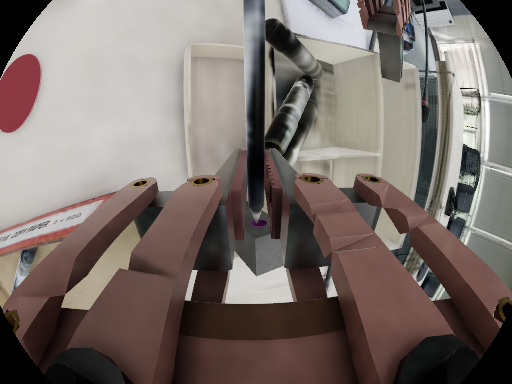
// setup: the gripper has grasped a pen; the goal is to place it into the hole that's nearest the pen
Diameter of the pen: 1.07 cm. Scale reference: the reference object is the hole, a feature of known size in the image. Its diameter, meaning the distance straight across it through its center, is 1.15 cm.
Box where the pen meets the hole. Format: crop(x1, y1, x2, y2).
crop(210, 150, 310, 250)
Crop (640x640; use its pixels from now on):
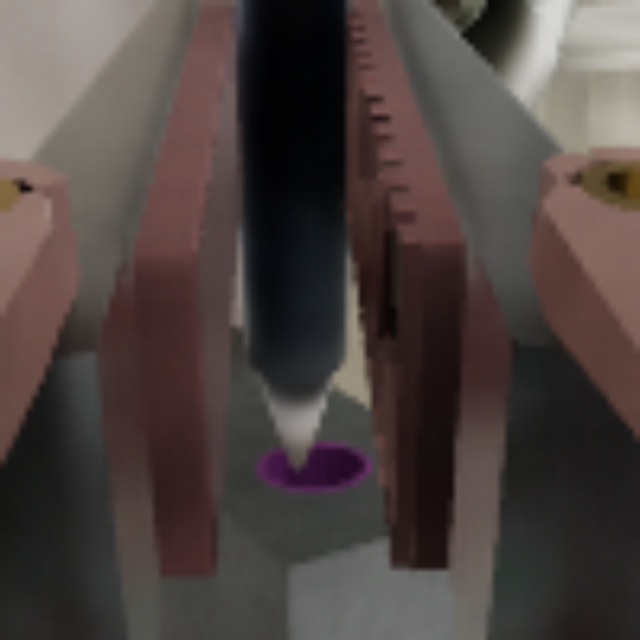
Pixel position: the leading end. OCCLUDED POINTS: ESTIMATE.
(297, 466)
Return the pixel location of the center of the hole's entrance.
(313, 466)
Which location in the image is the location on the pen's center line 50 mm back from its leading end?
(293, 86)
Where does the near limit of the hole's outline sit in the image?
(314, 488)
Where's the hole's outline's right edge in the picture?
(364, 464)
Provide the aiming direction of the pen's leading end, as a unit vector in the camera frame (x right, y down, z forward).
[0.01, 0.78, 0.63]
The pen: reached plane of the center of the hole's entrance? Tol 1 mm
yes
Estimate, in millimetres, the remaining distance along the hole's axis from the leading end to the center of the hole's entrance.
0.3 mm
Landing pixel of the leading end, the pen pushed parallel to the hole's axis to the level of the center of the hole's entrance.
(297, 469)
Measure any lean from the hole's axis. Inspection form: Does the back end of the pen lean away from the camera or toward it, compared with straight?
The back end leans 22° toward the camera.
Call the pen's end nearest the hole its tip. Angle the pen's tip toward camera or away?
toward
